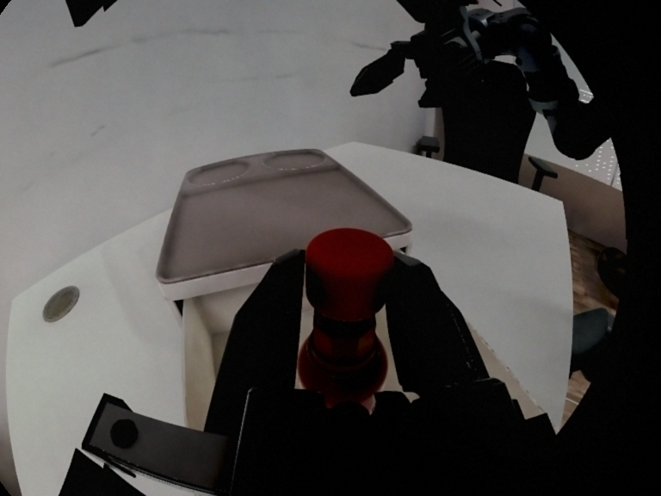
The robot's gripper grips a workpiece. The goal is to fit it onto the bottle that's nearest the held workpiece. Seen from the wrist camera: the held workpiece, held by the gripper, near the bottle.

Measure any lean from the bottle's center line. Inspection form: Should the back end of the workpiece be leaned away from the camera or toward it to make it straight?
The back end should be leaned 2.5° toward the camera.
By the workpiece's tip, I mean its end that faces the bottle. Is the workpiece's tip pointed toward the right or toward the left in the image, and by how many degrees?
Toward the left, 2.9°
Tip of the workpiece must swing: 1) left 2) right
2
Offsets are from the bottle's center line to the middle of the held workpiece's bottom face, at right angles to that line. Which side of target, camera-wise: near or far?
Far.
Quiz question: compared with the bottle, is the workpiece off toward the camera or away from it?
Away from it
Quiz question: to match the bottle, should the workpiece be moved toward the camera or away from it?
Toward it
